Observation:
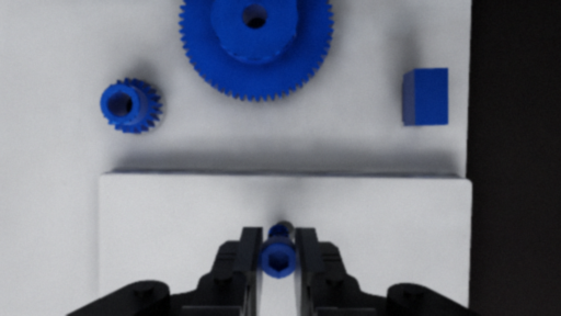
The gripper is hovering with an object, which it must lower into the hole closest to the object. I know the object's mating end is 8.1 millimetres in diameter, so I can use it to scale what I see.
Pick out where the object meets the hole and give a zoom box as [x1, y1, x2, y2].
[230, 190, 340, 300]
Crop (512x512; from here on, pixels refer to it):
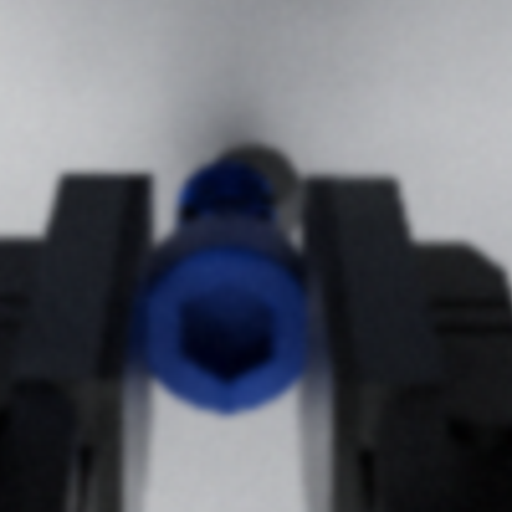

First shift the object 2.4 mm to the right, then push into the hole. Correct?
Not yet. Tilt the object's tail end 7° toward the top of the picture, pivoting on its leading end. Then make that move, and guide it straight in.
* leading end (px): (225, 205)
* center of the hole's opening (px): (253, 197)
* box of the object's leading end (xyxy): [176, 158, 274, 252]
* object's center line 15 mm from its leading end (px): (226, 267)
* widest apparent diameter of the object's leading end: 98 px
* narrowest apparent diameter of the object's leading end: 93 px
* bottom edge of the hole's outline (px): (253, 249)
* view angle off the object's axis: 19°
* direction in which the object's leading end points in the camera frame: [-0.01, -0.16, 0.99]

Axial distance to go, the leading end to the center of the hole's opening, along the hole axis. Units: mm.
Unclear when looking along the axis: roughly 0 to 12 mm. A look from the side would settle it.
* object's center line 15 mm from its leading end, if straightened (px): (224, 245)
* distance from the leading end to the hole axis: 2.4 mm
